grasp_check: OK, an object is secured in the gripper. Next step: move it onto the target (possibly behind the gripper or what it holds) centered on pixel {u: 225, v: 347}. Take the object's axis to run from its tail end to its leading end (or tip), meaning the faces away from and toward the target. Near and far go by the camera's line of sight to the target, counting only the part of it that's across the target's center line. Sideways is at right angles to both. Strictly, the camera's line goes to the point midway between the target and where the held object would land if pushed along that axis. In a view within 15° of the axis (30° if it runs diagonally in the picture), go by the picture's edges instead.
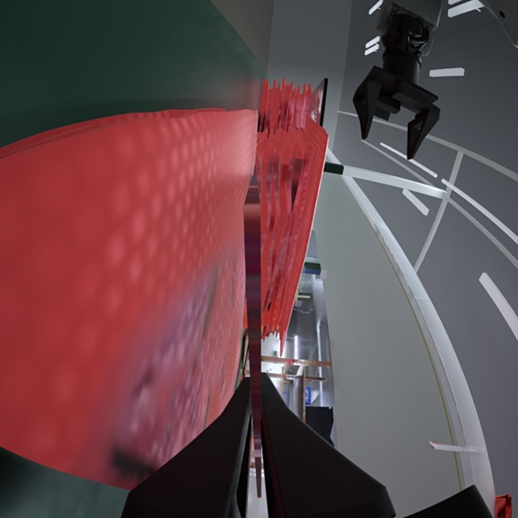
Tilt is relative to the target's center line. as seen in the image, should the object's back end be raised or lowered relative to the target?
it should be lowered.
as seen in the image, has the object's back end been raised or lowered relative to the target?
it's been raised.
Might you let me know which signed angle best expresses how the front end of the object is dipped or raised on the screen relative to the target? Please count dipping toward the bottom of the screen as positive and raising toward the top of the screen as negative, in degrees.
+8°
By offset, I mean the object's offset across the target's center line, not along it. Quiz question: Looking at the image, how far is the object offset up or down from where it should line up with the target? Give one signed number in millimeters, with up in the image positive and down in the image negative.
-3 mm
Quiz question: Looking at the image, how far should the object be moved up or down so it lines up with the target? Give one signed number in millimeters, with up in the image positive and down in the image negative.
+3 mm
